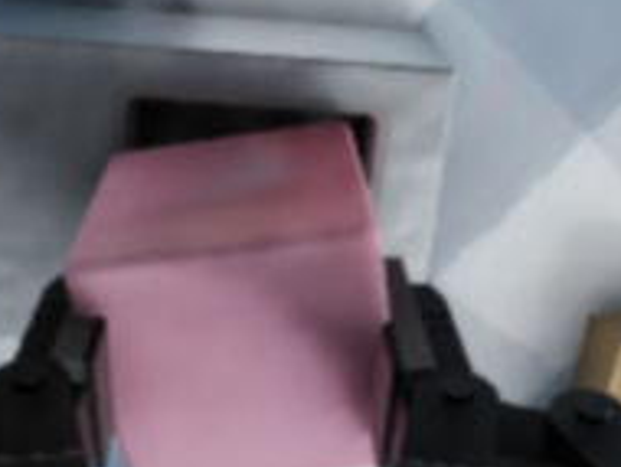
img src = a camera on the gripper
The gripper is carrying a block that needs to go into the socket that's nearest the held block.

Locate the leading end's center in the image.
[247, 241]

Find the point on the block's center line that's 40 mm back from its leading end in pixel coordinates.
[244, 348]

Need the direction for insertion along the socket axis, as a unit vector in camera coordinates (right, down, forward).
[-0.04, -0.29, 0.96]

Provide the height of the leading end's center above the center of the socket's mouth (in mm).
0.7 mm

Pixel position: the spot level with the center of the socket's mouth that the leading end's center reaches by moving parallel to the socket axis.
[247, 240]

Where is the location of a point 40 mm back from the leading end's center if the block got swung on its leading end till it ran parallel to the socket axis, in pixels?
[238, 349]

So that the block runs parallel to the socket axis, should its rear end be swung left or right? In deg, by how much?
Left, 1°

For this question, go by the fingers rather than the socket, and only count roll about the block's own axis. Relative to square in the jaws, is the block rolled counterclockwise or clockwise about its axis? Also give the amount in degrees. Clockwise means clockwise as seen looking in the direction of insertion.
Counterclockwise, 11°

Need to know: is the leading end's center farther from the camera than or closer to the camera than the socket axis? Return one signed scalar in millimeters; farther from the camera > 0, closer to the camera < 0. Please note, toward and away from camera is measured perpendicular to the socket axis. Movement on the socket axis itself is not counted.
4.7

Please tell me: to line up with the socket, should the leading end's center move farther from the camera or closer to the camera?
Closer

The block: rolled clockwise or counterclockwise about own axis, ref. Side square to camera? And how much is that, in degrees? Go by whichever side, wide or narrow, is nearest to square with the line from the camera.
Counterclockwise, 12°

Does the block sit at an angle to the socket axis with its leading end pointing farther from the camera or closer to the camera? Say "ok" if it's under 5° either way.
ok

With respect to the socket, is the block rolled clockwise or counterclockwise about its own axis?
Counterclockwise

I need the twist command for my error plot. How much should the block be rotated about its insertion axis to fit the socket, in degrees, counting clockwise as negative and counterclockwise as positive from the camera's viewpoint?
-13°

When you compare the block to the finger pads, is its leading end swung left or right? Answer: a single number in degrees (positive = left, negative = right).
0
